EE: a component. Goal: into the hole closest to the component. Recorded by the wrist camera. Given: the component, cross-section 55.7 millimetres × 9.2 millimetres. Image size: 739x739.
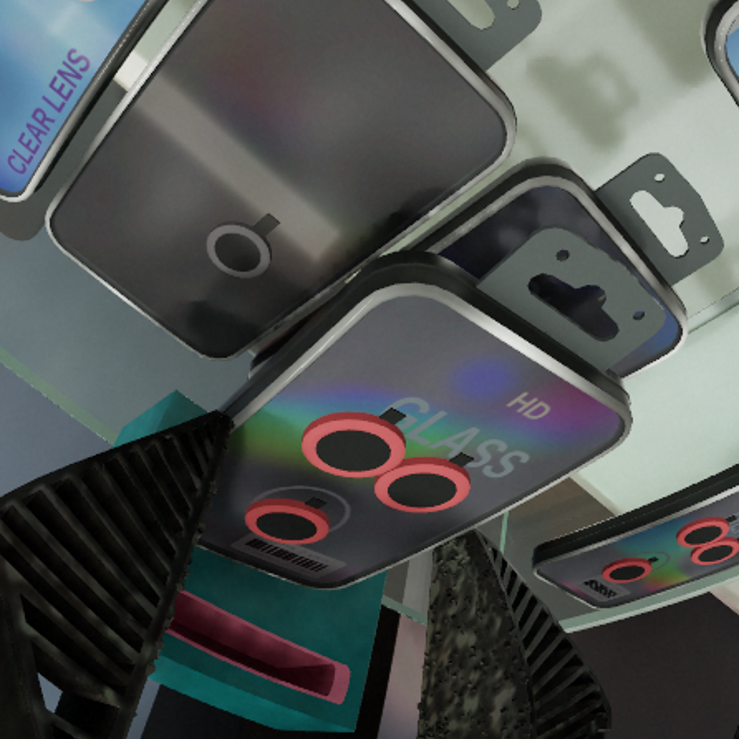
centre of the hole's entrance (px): [253, 648]
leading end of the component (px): [233, 546]
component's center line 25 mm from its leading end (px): [291, 512]
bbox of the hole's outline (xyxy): [158, 588, 334, 696]
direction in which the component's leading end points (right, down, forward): [-0.56, 0.64, 0.53]
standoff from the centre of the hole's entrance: 1.8 cm
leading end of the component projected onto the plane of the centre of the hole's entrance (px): [195, 557]
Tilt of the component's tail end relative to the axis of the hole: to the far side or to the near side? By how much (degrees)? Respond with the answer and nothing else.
3 deg to the near side
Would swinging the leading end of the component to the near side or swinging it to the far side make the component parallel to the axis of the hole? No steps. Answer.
near side
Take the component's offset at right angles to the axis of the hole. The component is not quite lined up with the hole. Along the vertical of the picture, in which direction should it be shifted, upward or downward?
Downward
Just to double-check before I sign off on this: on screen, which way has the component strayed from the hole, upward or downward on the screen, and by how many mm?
Upward, 27 mm
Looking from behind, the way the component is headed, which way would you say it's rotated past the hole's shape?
Counterclockwise.
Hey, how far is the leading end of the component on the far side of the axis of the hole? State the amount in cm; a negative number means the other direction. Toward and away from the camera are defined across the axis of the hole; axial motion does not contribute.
-1.2
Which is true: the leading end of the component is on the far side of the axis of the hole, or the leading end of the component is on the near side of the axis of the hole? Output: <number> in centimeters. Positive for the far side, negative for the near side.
-1.2
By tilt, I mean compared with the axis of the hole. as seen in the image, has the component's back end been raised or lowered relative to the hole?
it's been raised.
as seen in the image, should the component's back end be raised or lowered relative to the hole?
it should be lowered.
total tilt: 7 deg
